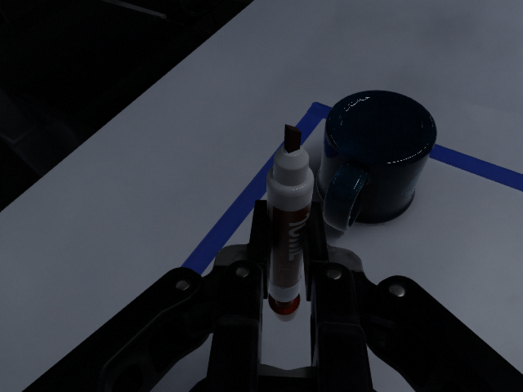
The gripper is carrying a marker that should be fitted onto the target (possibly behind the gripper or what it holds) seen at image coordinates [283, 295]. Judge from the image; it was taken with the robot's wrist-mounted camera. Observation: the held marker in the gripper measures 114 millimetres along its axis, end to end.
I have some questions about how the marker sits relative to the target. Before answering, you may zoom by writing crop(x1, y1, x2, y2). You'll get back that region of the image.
crop(230, 220, 330, 320)
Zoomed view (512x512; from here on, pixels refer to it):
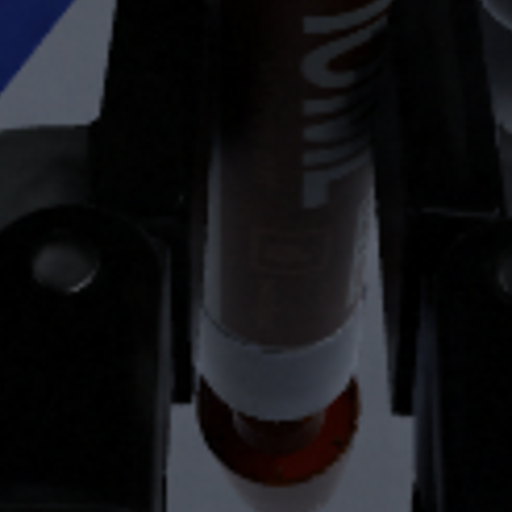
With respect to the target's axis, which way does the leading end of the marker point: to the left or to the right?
Left
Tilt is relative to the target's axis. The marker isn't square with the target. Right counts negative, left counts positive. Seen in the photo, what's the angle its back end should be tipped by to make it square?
5°
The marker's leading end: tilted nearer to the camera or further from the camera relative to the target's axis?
Nearer
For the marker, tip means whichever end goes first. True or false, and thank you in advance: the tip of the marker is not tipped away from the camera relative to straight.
True
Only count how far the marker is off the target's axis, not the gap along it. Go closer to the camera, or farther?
Closer.
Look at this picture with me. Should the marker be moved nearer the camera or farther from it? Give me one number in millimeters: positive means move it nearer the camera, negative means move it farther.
+2.7 mm
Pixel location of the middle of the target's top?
(276, 386)
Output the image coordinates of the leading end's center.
(276, 344)
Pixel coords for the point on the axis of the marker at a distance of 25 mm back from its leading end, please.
(283, 232)
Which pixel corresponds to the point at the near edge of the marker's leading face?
(286, 422)
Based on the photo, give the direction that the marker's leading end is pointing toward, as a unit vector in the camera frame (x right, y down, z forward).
[0.02, 0.65, 0.76]
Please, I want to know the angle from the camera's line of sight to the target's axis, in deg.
19
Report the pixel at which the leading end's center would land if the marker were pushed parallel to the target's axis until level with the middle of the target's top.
(278, 363)
